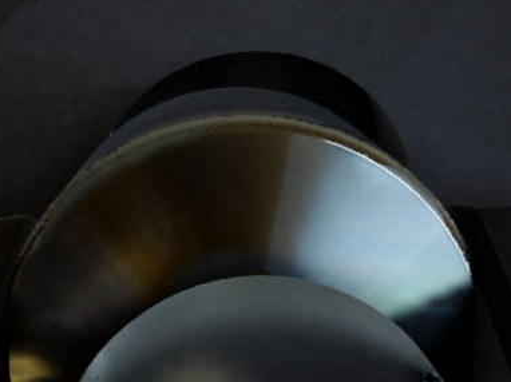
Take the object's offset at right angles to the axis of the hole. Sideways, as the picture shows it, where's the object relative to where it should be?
Too far left
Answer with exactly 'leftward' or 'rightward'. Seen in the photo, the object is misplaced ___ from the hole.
leftward
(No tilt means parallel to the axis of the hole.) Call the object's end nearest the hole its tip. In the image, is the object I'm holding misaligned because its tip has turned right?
No
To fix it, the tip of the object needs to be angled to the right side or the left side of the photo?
It needs to be angled to the right side.
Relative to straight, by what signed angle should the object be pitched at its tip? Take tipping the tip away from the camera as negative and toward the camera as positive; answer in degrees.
+10°
